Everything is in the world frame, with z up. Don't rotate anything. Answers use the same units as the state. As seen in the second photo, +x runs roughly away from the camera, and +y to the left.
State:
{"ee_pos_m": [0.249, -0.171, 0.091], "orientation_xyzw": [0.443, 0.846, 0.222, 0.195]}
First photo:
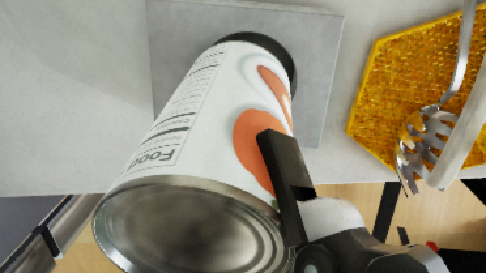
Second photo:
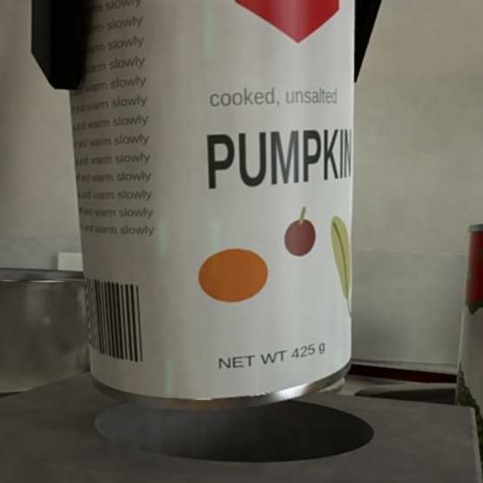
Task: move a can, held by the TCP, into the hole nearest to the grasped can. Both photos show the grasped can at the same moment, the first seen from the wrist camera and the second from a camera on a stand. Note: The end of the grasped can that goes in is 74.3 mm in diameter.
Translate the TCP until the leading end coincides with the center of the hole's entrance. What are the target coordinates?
[0.247, -0.175, 0.076]

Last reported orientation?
[0.443, 0.846, 0.222, 0.195]
